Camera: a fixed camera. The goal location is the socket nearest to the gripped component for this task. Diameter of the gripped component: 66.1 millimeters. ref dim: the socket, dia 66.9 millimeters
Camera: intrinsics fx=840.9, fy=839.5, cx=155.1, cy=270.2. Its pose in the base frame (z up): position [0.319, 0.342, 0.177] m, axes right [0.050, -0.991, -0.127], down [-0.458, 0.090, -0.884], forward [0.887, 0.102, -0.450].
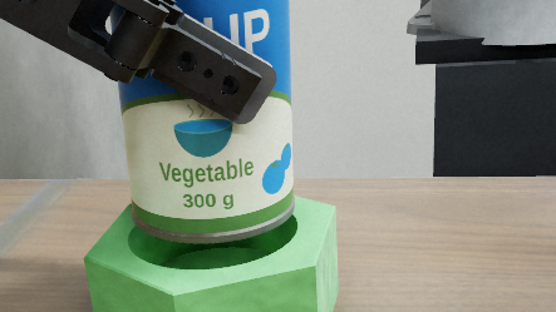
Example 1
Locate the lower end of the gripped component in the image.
(212, 208)

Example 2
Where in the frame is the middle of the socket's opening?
(211, 230)

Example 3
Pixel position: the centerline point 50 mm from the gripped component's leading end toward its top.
(204, 87)

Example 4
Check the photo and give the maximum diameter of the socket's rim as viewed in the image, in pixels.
171 px

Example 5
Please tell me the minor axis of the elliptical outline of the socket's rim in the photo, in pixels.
70 px

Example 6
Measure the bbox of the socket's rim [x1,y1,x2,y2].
[128, 196, 297, 269]

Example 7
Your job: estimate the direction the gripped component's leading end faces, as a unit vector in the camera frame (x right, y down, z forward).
[0.09, 0.89, 0.46]

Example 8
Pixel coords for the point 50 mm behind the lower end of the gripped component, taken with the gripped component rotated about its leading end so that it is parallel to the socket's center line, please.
(199, 87)

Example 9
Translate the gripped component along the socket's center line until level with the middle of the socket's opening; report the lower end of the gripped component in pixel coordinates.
(213, 216)

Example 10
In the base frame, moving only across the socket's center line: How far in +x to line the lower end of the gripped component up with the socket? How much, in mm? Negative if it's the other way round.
-13.2

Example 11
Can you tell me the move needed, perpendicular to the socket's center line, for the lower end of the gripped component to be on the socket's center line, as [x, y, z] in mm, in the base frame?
[-13.2, 0.8, 0.0]

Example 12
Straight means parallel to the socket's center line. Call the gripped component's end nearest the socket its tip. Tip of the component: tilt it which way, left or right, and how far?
2° to the right

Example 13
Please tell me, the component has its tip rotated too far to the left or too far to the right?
Too far to the left.

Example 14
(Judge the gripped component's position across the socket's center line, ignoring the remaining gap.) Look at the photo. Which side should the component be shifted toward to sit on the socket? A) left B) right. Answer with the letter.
A

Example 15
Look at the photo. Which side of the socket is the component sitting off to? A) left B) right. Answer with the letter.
B

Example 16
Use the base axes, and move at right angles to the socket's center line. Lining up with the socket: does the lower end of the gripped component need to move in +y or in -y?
+y

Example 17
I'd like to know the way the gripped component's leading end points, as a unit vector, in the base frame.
[0.00, 0.03, -1.00]

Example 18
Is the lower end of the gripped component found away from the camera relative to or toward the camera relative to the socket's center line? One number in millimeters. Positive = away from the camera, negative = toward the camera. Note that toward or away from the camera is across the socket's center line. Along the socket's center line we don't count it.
+13.1

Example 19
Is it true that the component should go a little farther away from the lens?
No

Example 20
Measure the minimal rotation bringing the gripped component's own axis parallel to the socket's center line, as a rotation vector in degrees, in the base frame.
[-2, 0, 0]
